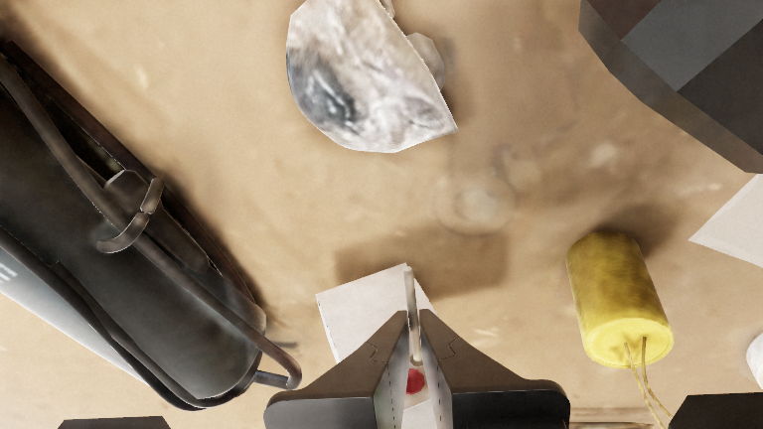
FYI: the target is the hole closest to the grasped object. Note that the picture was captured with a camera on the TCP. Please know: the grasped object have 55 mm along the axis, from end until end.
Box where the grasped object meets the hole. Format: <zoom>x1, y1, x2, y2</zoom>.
<zoom>390, 310, 490, 410</zoom>
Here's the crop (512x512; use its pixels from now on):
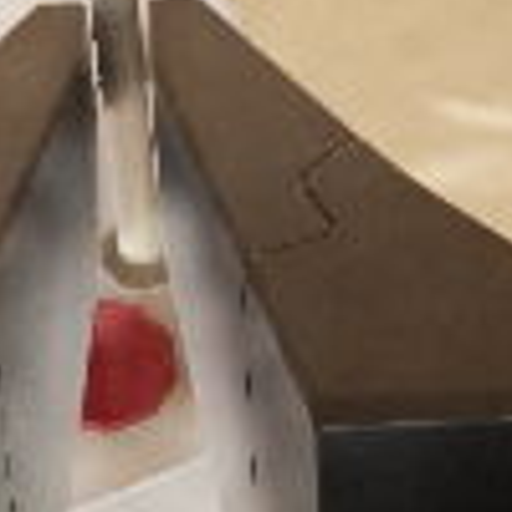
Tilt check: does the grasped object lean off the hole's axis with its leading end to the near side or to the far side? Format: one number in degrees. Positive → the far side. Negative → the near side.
-1
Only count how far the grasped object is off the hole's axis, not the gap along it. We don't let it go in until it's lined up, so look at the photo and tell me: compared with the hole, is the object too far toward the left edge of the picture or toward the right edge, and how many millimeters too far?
Toward the right edge, 4.5 mm
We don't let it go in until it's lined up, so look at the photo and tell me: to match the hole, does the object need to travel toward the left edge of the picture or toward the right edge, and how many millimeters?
Toward the left edge, 4.5 mm
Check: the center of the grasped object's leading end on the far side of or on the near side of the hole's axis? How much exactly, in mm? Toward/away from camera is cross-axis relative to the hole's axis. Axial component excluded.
far side, 1.5 mm
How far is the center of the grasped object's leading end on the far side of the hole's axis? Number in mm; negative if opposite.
1.5
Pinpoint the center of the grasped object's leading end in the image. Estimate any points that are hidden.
[143, 266]
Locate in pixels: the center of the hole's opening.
[101, 363]
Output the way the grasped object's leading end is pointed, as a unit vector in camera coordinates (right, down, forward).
[0.11, 0.79, 0.60]
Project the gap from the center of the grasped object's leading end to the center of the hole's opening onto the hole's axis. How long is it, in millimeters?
11.1 mm
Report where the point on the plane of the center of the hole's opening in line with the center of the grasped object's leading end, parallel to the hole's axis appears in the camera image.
[152, 343]
